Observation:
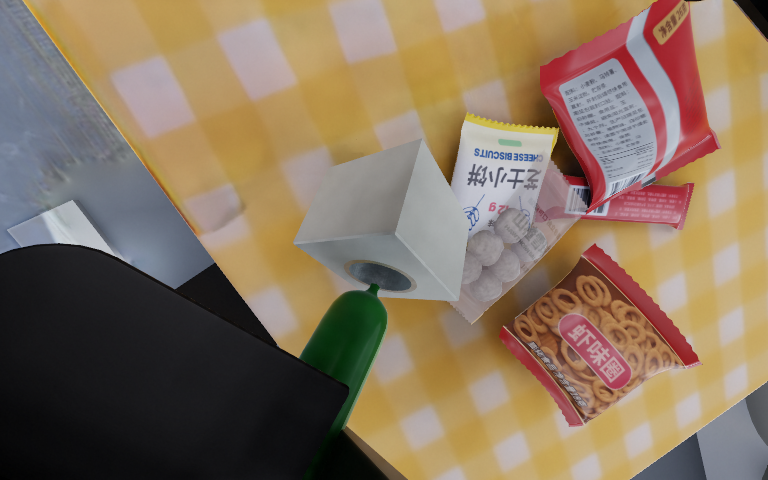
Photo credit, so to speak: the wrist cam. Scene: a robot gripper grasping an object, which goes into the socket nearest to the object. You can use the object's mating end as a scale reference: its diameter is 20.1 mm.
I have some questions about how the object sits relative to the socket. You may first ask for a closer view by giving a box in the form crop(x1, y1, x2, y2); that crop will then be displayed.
crop(270, 200, 490, 420)
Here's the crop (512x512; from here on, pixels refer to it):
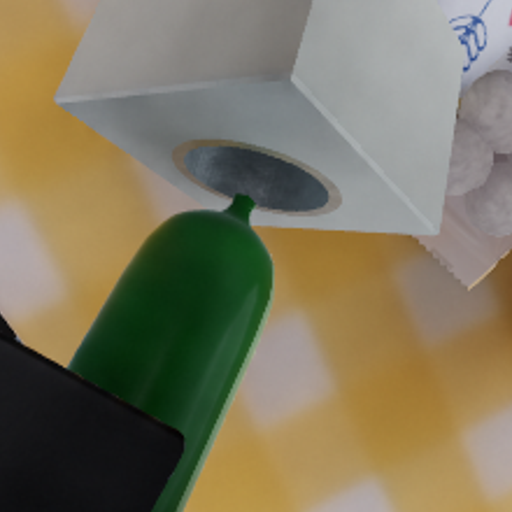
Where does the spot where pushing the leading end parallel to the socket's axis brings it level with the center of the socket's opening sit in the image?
[250, 188]
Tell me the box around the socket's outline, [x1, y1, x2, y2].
[183, 145, 329, 211]
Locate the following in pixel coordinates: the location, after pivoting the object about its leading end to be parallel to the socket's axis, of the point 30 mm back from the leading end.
[186, 403]
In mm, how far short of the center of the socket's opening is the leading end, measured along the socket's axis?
1.2 mm
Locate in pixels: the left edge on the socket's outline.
[183, 159]
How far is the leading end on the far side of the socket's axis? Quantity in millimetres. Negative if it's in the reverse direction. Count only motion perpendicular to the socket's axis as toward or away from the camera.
3.8
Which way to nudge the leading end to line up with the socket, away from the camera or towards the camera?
towards
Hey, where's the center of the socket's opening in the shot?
[255, 181]
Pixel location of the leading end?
[248, 195]
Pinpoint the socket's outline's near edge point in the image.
[263, 153]
